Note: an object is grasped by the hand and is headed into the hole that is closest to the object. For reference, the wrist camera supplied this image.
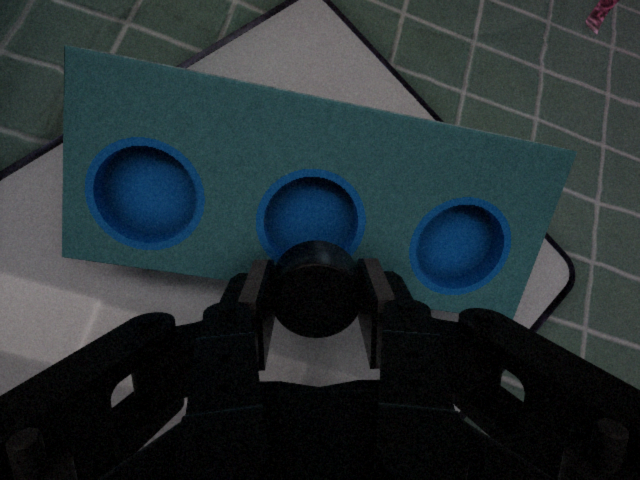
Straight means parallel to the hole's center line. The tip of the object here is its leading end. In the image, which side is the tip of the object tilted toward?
Right

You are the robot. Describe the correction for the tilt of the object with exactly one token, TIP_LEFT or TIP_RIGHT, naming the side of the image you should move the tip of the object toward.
TIP_LEFT

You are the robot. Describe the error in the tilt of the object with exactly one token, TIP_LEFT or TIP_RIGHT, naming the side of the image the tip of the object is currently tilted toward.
TIP_RIGHT

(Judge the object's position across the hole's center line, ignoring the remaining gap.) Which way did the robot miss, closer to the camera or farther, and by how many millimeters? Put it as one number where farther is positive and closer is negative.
+19.5 mm

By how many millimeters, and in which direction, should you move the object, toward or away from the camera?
19.5 mm toward the camera

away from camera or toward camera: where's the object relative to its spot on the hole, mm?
away from camera, 19.5 mm

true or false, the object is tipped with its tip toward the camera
true

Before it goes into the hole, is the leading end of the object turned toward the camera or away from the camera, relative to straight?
toward

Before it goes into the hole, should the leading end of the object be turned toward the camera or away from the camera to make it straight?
away
